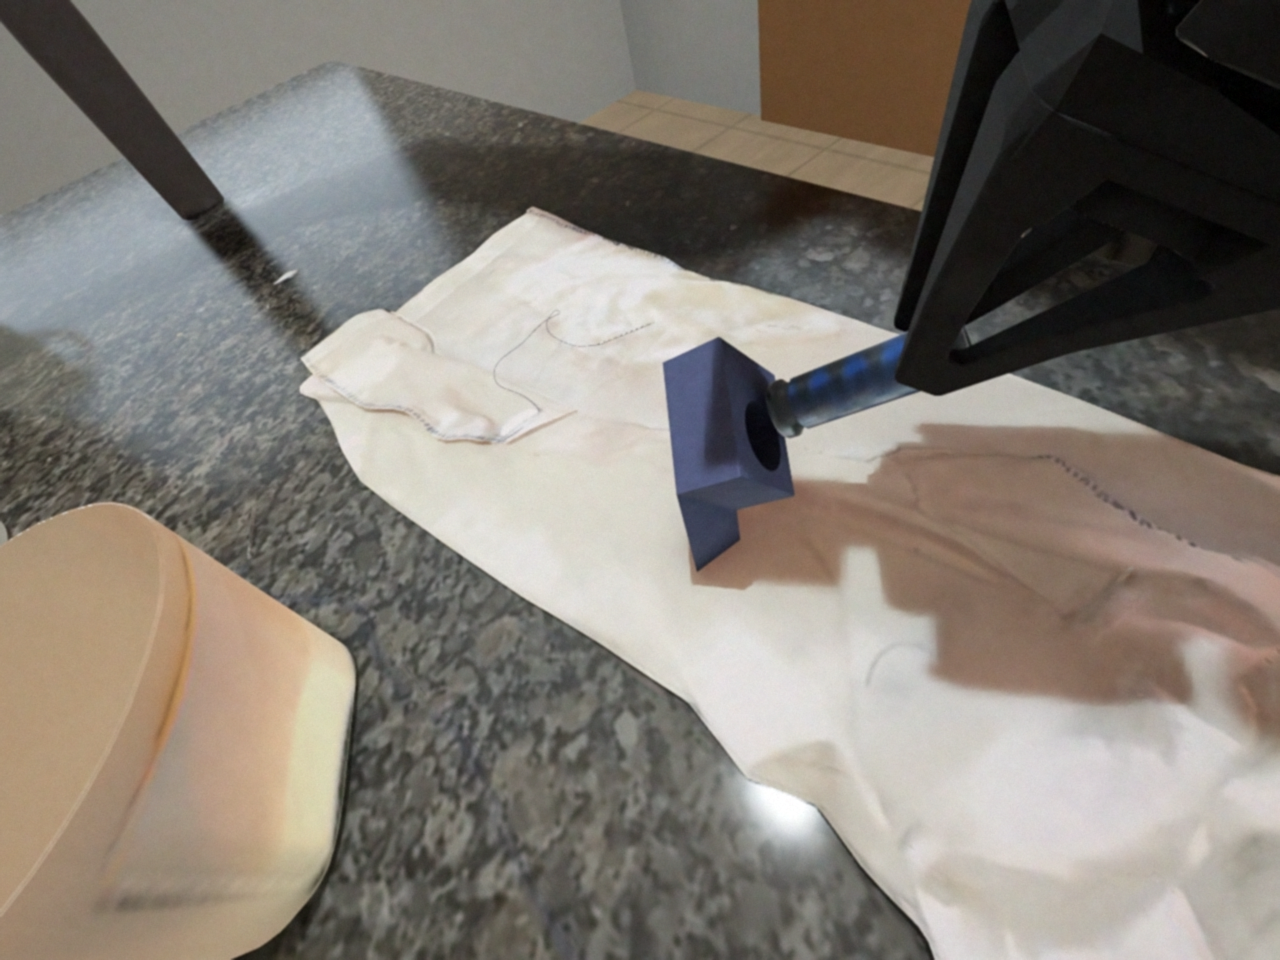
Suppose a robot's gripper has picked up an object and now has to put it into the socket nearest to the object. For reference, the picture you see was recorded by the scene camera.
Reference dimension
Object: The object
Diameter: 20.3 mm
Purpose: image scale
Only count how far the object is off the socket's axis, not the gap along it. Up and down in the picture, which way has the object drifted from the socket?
Up

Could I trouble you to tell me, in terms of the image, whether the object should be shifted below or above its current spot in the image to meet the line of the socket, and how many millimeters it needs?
Below, 6.1 mm

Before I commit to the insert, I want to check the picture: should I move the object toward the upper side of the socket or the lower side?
Move it toward the lower side in the picture.

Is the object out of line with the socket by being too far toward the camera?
No
